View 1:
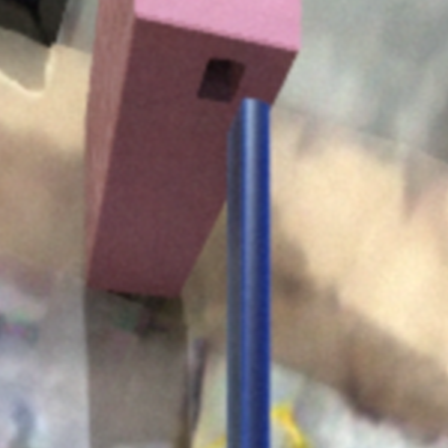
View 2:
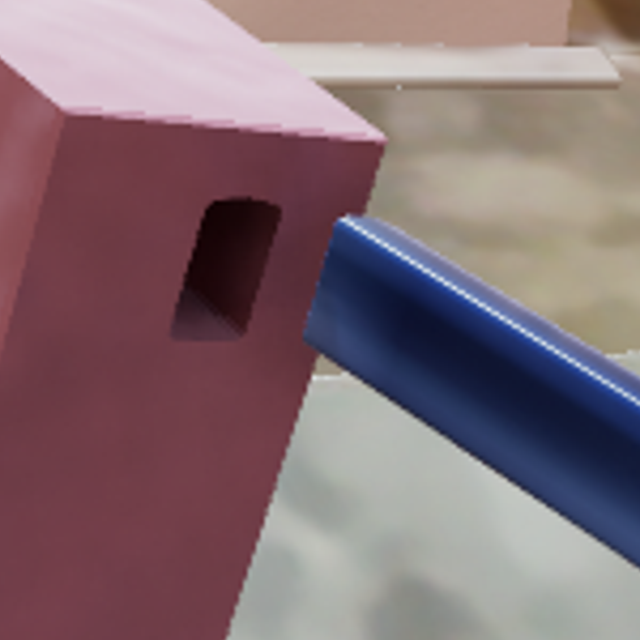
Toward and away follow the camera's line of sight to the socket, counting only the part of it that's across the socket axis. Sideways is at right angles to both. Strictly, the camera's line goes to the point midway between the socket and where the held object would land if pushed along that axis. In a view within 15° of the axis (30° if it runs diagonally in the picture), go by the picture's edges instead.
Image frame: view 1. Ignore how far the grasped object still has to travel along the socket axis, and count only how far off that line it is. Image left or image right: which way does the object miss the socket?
Image right
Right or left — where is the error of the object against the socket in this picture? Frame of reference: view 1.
Right
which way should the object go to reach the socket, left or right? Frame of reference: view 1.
left
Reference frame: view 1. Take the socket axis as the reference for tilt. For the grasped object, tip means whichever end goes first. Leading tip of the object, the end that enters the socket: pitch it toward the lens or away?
Toward the lens
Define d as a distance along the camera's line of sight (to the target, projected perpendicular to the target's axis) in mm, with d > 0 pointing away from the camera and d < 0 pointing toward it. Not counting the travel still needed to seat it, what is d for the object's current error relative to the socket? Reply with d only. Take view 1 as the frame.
-1.9
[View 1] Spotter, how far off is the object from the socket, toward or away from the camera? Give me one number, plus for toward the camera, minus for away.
+1.9 mm
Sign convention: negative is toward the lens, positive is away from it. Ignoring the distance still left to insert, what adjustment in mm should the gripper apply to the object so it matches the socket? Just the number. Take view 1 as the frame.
1.9
